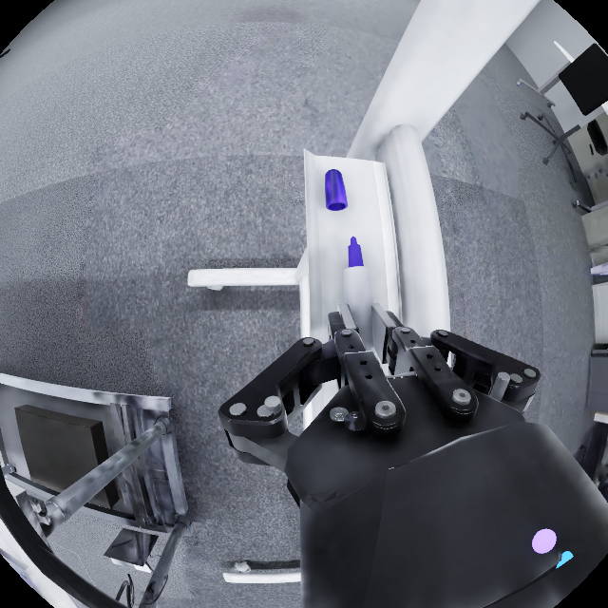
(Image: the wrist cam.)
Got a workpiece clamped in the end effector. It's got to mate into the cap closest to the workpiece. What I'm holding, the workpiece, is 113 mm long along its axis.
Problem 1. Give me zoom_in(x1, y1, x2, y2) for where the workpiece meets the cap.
zoom_in(280, 180, 380, 280)
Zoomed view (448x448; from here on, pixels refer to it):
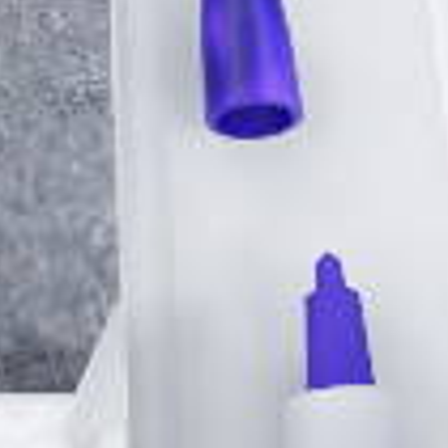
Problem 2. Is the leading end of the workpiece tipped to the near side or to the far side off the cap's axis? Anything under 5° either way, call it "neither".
neither
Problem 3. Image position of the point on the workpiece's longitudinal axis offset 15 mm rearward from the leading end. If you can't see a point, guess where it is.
(337, 348)
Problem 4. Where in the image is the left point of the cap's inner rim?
(216, 124)
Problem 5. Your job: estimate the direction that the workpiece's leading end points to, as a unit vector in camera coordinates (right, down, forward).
[-0.06, -0.99, 0.08]
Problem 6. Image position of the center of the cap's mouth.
(254, 120)
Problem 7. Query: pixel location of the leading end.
(326, 249)
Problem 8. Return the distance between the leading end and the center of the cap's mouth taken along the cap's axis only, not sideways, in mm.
23.3
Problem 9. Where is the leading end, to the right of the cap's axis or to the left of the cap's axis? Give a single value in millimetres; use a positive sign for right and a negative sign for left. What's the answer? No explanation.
+8.6
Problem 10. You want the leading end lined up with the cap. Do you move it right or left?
Left
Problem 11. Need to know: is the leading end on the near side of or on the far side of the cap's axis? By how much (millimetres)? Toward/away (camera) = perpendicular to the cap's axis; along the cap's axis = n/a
3.1 mm to the near side
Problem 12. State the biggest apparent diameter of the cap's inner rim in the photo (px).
77
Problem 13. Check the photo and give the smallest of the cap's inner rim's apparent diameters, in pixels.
32
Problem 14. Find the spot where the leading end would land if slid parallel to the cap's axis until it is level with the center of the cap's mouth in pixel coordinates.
(310, 106)
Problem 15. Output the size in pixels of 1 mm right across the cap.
6.6
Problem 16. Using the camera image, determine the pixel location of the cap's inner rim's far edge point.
(257, 136)
